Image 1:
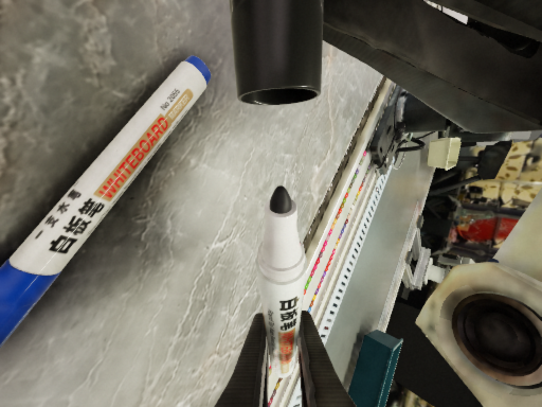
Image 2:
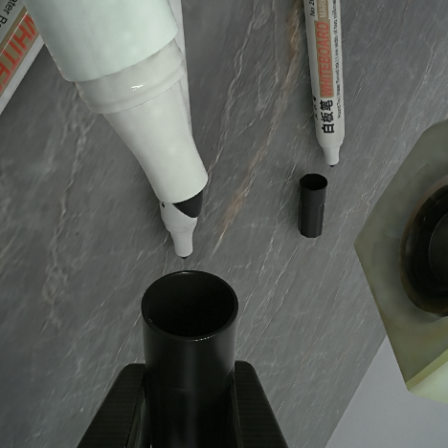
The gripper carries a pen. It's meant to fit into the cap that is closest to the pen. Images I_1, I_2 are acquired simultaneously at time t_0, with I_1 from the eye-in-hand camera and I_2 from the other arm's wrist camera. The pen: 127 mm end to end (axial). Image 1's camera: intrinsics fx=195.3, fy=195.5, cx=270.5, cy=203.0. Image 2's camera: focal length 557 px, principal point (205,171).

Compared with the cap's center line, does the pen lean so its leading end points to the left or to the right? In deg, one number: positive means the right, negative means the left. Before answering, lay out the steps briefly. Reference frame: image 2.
Leading end at (196,216)
20 mm back along its center line: (134,81)
If it were straight, that would be at (197,70)
The difference has a component of 63.3 px to the left
At about 8.95 px/mm, that's 63.3 / 8.95 = 7.1 mm
Its back end leans asin(7.1 / 20) = 21° that way, so its leading end points to the right
=> 21
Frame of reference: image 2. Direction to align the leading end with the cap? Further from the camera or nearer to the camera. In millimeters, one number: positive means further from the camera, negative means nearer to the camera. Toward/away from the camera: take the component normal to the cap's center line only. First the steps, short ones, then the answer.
Image 2: leading end at (196,216), cap at (189,302)
Image 1: leading end at (280,186), cap at (278,98)
Let g be the gap along the axis, d the offset away from image 2's camera, and s the offset to the right in image 2
s ≈ 0.8 mm
In image 2 it looks 10.9 mm out along the axis: 0.71 g + 0.7 d - 0.01 s = 10.9
In image 1 it looks -0.1 mm across the axis (right is positive): -1.0 d + 0.04 s = -0.1
Solving: g = 15.2 mm, d = 0.1 mm
=> -0.1
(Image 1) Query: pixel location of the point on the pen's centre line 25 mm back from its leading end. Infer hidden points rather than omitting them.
(281,263)
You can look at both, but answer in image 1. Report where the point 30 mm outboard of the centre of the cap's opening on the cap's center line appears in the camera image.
(283,251)
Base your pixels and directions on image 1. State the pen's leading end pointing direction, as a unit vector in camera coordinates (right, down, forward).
[-0.04, -0.78, -0.62]
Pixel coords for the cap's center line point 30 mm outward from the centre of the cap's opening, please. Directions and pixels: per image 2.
(189,114)
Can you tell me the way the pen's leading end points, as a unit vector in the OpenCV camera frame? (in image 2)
[0.34, 0.80, 0.50]
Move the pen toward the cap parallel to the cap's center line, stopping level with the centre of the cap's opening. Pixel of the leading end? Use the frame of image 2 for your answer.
(195,301)
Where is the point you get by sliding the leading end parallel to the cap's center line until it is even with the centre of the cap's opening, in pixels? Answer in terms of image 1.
(277,97)
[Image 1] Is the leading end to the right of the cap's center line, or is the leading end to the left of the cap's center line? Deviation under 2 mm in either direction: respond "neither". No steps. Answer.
neither
